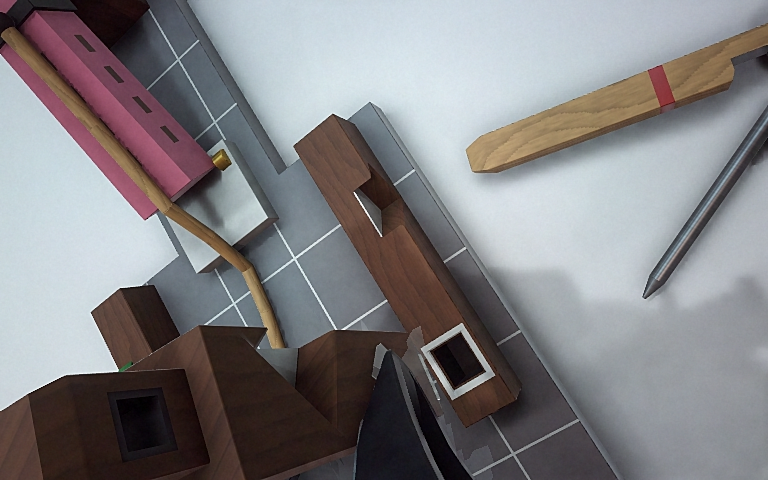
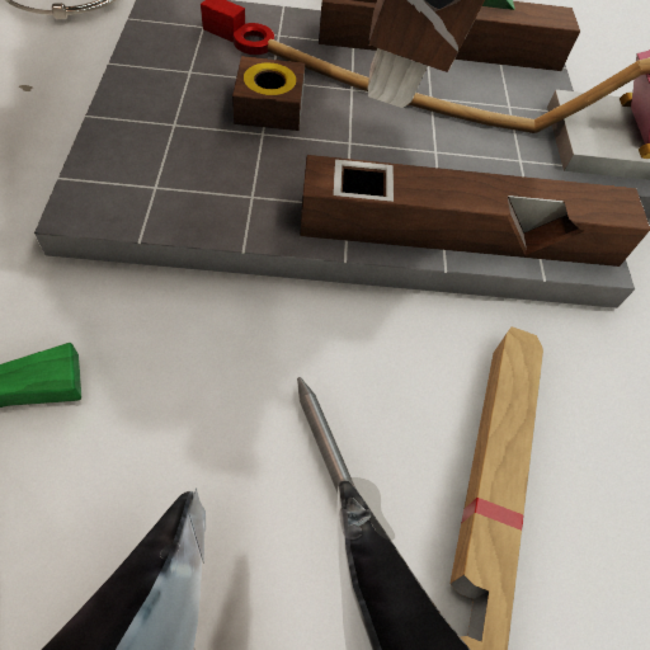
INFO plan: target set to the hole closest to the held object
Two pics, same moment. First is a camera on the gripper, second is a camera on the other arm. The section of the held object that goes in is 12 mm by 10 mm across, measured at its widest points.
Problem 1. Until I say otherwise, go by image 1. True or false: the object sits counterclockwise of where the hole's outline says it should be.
False.
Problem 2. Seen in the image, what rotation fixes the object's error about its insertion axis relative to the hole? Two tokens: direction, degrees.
anticlockwise 5
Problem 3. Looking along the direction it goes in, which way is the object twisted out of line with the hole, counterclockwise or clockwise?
It's twisted 5° clockwise out of line.
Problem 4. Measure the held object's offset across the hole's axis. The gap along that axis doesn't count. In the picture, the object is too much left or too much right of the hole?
Too much left
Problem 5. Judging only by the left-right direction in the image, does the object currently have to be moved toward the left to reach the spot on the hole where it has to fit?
No
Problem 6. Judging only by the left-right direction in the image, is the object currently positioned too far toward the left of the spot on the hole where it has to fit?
Yes
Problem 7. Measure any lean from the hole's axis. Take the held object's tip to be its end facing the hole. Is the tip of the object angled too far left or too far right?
Too far right
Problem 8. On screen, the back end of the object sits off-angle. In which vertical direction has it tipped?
Up
